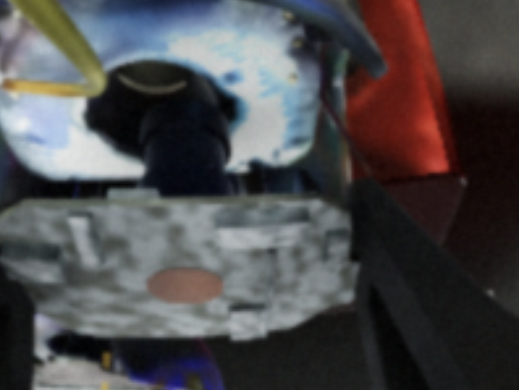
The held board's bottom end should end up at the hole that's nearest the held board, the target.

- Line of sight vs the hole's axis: 44 degrees
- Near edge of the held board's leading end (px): (186, 96)
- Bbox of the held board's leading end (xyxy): [141, 96, 229, 157]
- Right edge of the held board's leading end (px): (229, 129)
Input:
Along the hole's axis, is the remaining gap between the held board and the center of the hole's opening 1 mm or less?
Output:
Yes
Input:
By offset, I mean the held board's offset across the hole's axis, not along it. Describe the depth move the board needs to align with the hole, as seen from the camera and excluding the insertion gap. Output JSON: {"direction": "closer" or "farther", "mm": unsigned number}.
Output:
{"direction": "closer", "mm": 4}
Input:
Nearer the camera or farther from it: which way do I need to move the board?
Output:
Nearer the camera.
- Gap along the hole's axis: 0 mm
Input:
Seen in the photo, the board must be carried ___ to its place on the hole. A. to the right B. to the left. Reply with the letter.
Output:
B
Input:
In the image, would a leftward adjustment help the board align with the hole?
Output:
Yes
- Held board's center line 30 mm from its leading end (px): (184, 267)
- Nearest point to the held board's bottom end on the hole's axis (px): (152, 113)
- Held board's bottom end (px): (185, 128)
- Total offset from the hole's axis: 7 mm
